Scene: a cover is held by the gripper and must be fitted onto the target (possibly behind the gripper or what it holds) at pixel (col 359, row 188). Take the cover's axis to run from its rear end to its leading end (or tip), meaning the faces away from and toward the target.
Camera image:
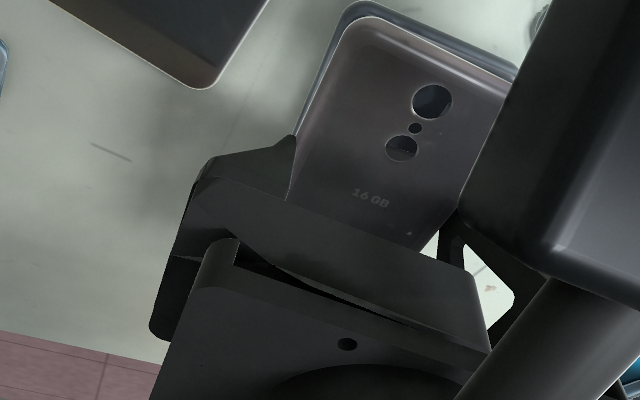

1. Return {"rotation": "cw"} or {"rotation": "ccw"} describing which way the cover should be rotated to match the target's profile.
{"rotation": "ccw"}

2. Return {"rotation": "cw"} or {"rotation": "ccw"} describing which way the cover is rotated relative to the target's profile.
{"rotation": "cw"}

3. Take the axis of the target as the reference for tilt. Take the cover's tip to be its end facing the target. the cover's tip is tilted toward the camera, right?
no

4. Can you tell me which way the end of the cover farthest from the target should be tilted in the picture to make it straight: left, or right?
Right

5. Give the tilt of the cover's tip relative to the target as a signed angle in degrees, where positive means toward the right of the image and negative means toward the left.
+3°

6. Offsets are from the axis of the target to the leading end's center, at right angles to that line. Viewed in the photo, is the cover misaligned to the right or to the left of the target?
Left

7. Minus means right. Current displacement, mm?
0.8 mm

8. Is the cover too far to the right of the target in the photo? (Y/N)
N
